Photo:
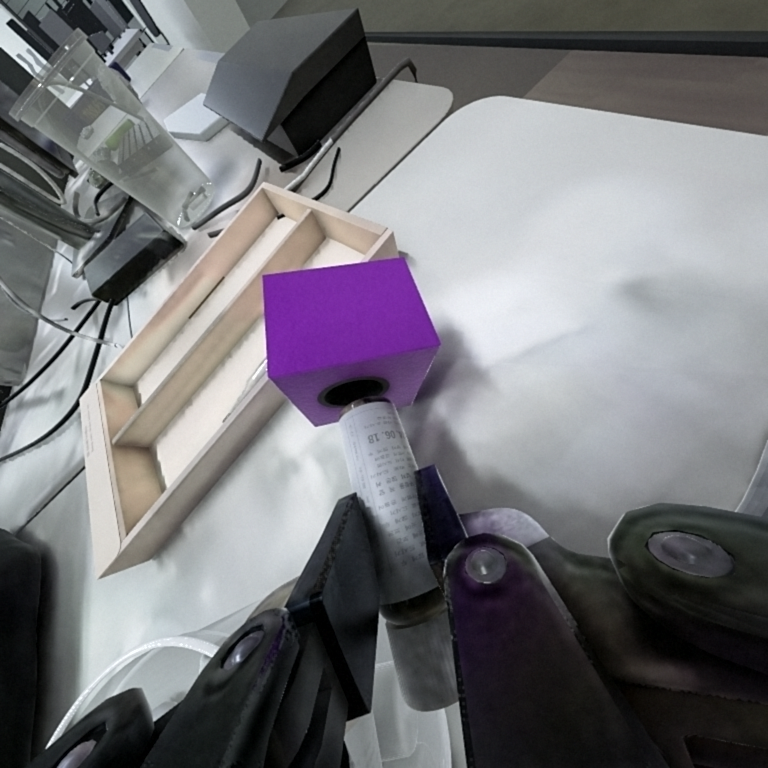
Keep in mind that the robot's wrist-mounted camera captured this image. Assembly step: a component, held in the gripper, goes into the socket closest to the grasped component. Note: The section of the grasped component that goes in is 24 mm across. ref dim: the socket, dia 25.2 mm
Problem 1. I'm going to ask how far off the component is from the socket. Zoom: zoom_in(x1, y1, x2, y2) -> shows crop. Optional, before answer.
zoom_in(170, 328, 610, 768)
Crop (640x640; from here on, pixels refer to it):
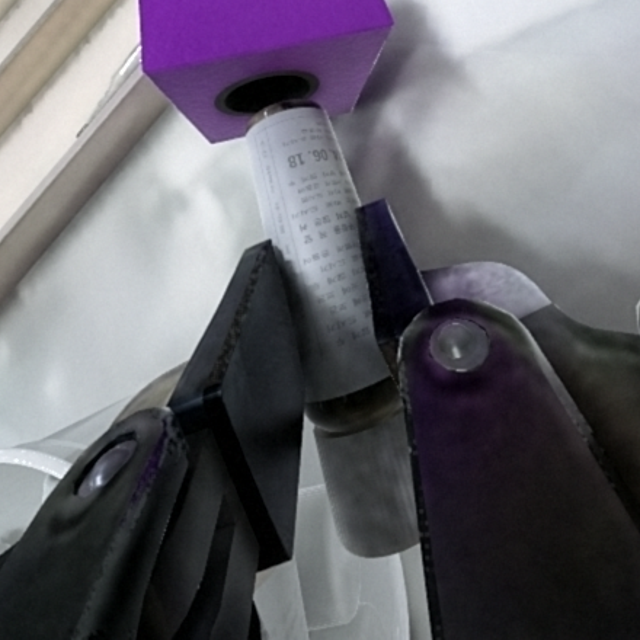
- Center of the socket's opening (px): (268, 95)
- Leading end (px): (284, 119)
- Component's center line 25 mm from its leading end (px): (309, 205)
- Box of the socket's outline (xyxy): [224, 75, 310, 112]
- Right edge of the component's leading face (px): (323, 108)
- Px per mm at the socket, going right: 3.5
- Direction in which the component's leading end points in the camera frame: [-0.29, -0.80, 0.53]

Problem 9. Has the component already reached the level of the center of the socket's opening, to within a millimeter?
No
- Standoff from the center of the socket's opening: 8 mm
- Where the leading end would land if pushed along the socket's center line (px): (279, 95)
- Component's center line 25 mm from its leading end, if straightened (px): (305, 209)
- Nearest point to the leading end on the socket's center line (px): (274, 120)

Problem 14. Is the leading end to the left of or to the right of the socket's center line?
Right

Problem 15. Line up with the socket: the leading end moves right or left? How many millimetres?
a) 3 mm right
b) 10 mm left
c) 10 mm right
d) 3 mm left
d

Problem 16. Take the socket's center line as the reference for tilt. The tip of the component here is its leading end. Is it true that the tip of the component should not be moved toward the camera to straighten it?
No

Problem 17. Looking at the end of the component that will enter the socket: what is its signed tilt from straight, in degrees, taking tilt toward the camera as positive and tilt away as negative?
-9°

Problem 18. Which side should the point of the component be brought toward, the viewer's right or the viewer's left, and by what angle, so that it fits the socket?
The viewer's right, 3°

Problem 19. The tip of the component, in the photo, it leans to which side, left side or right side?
left

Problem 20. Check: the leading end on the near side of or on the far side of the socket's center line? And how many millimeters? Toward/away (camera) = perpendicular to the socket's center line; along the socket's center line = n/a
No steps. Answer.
2 mm to the far side

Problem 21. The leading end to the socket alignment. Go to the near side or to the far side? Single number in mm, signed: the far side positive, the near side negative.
-2
